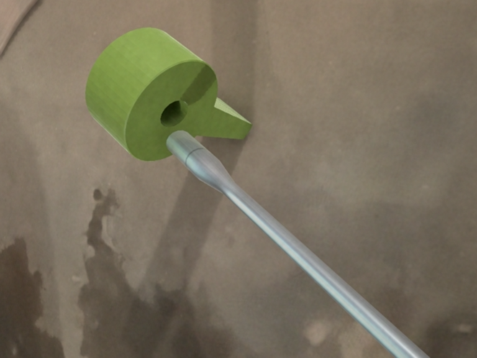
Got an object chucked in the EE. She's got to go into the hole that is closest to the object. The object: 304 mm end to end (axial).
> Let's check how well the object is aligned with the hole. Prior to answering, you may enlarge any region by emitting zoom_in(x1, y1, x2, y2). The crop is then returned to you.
zoom_in(130, 80, 260, 210)
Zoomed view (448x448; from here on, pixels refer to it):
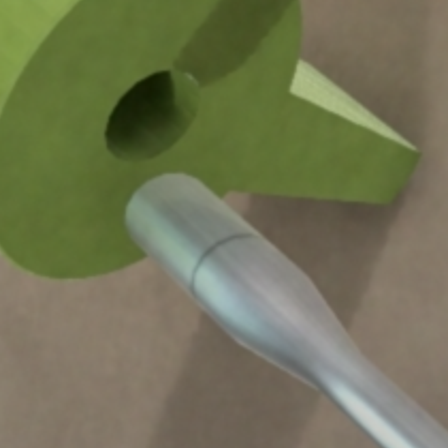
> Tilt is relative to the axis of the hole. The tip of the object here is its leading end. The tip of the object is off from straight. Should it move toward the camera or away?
toward
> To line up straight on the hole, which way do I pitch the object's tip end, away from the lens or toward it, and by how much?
Toward the lens, 16°
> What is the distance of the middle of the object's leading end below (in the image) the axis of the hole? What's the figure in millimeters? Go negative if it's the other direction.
9.6
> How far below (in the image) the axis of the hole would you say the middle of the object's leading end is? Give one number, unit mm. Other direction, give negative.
9.6
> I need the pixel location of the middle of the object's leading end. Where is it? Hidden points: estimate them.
(167, 211)
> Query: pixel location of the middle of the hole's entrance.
(153, 116)
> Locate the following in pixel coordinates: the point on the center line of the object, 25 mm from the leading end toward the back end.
(254, 289)
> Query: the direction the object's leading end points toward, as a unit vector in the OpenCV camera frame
[-0.58, -0.50, 0.65]
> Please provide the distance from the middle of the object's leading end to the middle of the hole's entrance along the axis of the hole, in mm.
13.6 mm
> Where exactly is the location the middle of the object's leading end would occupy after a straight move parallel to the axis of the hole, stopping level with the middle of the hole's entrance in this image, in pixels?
(112, 162)
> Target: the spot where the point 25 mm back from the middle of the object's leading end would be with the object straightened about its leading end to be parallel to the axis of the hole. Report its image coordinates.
(275, 308)
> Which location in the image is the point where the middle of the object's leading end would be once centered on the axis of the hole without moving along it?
(209, 164)
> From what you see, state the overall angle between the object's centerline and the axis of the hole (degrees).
16°
